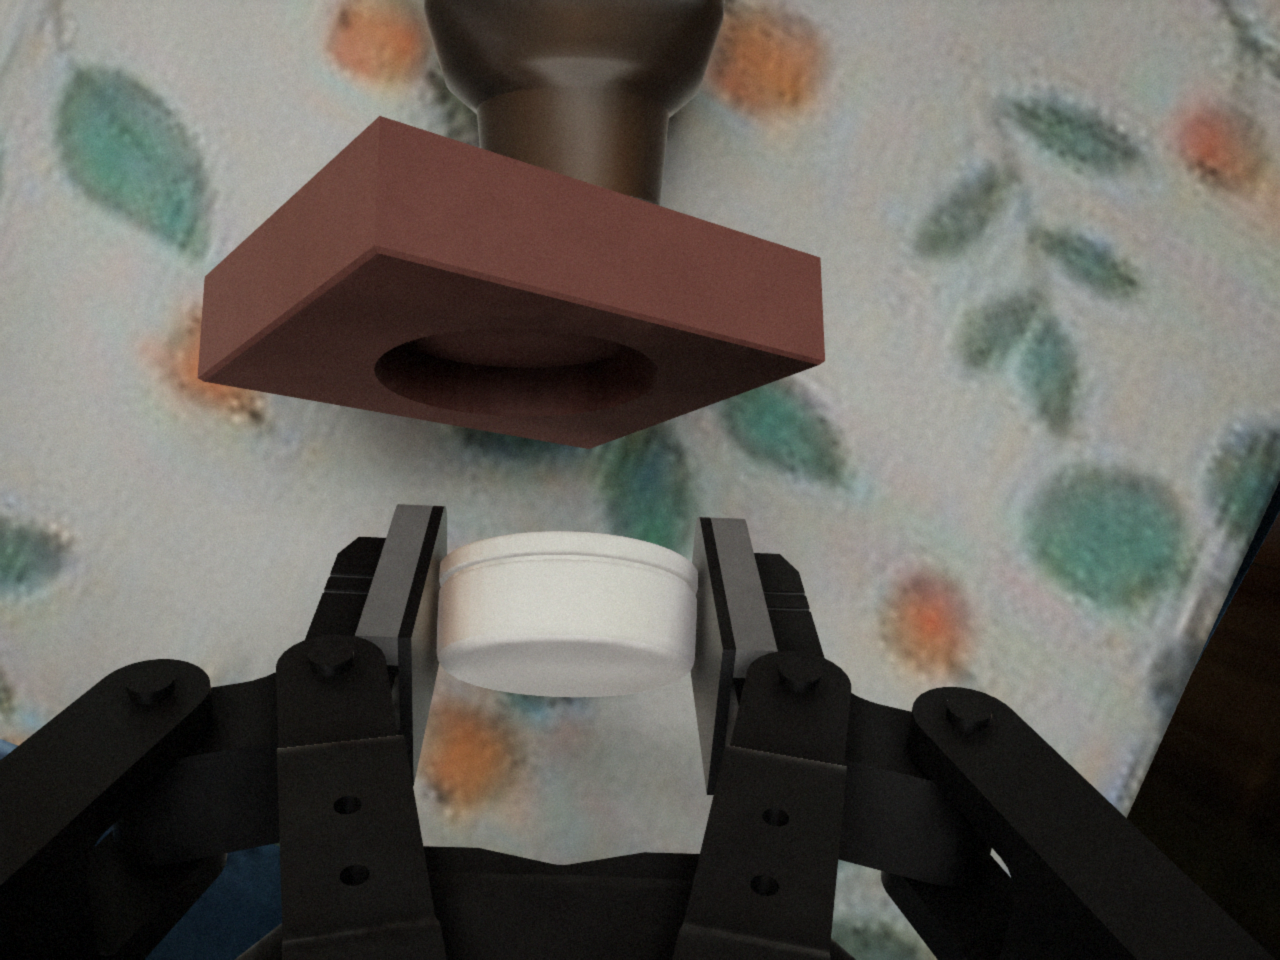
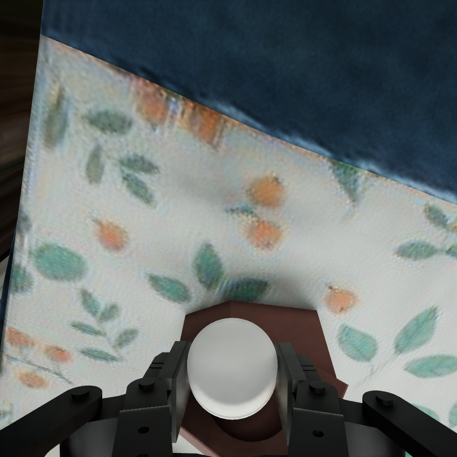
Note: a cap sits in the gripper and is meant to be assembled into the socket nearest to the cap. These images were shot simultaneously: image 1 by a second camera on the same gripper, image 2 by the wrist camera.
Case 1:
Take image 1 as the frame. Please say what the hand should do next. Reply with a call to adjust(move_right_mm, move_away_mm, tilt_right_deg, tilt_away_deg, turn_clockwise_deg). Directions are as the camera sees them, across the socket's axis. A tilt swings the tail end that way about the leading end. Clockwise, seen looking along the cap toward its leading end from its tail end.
adjust(-7.7, 3.7, 2, 9, 0)
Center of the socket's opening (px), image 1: [518, 377]
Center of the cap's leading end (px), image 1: [569, 573]
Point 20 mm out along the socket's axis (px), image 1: [517, 505]
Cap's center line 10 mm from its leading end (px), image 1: [566, 641]
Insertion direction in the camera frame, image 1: [-0.01, -0.97, 0.23]
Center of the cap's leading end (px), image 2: [232, 370]
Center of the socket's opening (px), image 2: [250, 392]
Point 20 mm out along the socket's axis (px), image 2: [250, 373]
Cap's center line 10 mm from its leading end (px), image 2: [232, 362]
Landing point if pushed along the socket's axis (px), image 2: [234, 400]
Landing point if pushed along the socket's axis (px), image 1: [569, 370]
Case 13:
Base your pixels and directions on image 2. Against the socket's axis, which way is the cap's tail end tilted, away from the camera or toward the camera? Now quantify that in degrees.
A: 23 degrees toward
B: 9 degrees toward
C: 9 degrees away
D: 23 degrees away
B
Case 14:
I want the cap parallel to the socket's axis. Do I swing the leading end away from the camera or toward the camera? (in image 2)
Toward
